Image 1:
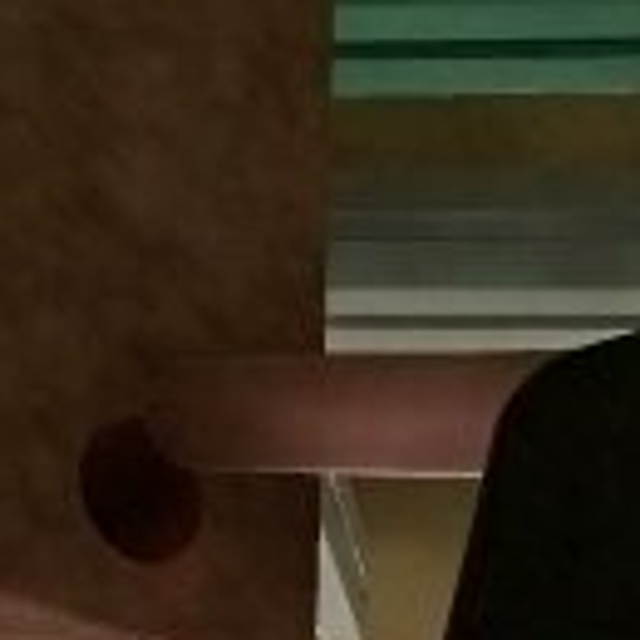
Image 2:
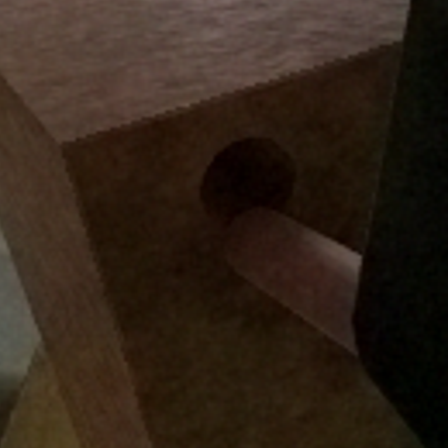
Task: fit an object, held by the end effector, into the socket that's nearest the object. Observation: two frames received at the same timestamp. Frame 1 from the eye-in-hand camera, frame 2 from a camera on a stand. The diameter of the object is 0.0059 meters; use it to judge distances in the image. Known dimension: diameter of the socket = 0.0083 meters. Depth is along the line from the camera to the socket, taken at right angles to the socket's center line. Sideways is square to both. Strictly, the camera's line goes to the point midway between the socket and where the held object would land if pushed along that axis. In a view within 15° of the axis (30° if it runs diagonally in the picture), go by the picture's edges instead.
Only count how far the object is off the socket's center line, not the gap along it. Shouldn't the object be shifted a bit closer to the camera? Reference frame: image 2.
Yes
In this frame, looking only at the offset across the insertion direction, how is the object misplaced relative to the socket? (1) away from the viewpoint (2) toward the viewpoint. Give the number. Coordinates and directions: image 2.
1
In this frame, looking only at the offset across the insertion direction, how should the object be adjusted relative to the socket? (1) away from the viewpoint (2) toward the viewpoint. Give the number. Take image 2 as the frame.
2
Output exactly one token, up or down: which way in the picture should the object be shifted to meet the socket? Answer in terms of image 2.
up
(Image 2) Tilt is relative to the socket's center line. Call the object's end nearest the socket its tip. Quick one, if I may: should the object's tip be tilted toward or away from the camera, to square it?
Toward
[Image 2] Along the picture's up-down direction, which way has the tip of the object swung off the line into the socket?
Downward
